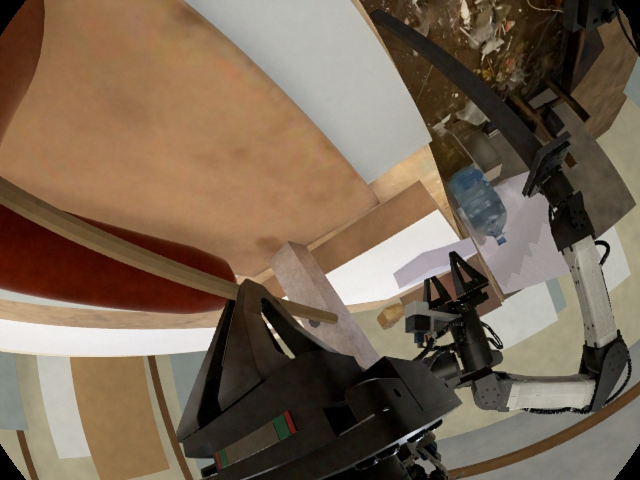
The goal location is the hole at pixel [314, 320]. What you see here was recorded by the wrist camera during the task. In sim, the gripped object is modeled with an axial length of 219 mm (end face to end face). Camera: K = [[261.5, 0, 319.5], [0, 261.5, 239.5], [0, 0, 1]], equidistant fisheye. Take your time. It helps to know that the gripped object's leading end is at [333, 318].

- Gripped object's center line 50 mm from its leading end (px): [290, 308]
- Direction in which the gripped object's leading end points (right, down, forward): [0.58, 0.37, 0.73]
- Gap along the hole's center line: 10.6 mm
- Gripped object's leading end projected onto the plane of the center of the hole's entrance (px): [340, 317]
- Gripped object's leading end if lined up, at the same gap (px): [307, 321]
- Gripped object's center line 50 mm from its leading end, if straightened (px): [292, 325]
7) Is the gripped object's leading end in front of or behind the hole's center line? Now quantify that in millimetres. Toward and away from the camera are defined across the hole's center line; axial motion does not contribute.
In front, 25.2 mm
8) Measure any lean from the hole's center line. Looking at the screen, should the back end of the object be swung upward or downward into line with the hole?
downward
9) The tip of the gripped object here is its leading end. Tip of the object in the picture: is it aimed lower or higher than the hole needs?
lower
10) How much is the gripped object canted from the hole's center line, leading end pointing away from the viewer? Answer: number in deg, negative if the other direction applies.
-1
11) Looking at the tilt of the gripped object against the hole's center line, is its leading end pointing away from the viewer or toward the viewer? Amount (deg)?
Toward, 1 degree
